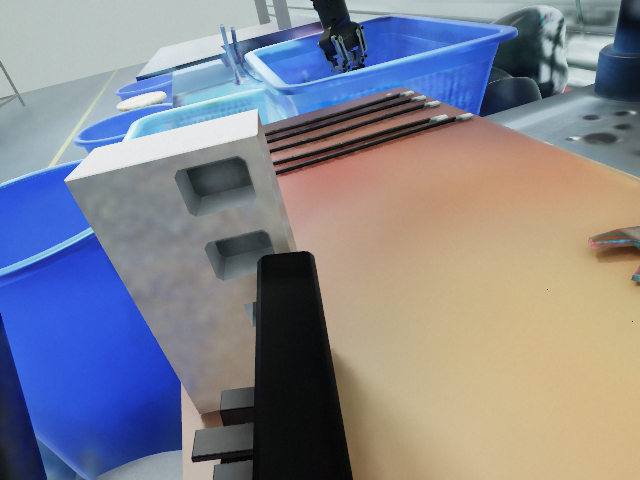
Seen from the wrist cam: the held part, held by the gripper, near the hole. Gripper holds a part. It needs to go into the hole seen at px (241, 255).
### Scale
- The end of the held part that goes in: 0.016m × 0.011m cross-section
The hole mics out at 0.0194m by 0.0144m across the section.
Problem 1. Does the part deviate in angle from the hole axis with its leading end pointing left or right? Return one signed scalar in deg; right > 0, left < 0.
1

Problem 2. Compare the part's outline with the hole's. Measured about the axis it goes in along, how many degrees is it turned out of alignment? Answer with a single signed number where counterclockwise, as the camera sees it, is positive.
-9 degrees

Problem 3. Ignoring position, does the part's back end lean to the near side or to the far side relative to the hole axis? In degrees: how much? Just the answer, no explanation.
Far side, 1°

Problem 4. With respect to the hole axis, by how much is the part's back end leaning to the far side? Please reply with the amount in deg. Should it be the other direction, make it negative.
1

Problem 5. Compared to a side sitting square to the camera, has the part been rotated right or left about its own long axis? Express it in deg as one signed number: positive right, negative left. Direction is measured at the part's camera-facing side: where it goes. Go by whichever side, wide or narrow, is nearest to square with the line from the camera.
-2

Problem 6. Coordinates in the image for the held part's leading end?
[286, 265]

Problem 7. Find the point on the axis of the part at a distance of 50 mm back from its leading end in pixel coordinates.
[298, 419]

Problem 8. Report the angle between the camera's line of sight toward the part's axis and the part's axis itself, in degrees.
36°

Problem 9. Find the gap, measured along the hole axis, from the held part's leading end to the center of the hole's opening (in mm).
7 mm

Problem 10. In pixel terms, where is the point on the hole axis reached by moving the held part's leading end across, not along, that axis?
[241, 268]

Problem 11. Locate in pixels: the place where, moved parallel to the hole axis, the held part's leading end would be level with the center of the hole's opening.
[285, 253]
